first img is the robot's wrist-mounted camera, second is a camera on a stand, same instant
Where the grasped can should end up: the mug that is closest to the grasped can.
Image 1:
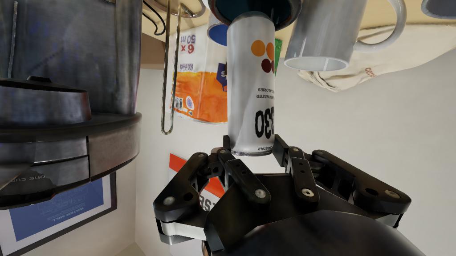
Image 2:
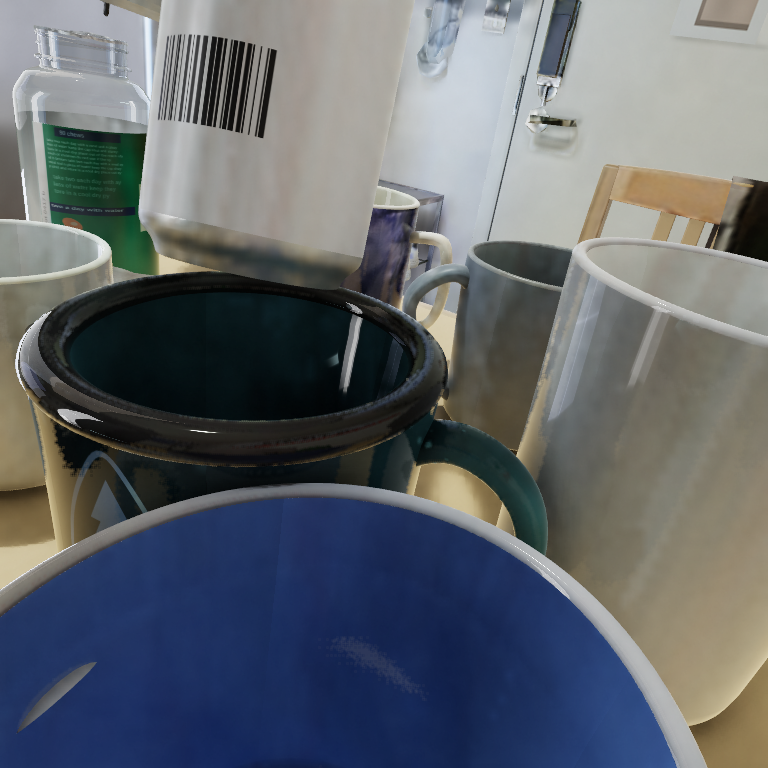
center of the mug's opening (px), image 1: (251, 13)
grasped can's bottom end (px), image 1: (250, 26)
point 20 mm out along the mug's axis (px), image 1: (248, 32)
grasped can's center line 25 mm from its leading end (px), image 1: (250, 47)
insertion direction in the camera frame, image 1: [0.15, -0.96, -0.22]
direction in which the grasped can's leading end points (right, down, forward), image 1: [-0.02, -1.00, -0.02]
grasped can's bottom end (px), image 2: (250, 270)
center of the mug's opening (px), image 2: (250, 330)
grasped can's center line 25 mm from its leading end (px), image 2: (267, 167)
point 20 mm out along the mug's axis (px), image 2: (254, 254)
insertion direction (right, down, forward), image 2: [-0.15, 0.88, 0.46]
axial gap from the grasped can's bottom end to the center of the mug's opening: 14.7 mm
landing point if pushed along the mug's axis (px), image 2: (247, 324)
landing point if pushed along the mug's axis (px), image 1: (252, 11)
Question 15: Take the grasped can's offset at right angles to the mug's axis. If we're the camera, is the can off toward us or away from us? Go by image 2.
away from us
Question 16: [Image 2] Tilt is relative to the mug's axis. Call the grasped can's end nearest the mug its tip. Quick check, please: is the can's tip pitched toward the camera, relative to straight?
Yes
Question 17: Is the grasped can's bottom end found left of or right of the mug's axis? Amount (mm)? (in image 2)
left, 0.7 mm
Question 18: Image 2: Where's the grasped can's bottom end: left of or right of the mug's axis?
left
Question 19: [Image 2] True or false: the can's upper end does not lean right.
false
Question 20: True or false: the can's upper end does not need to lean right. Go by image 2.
true
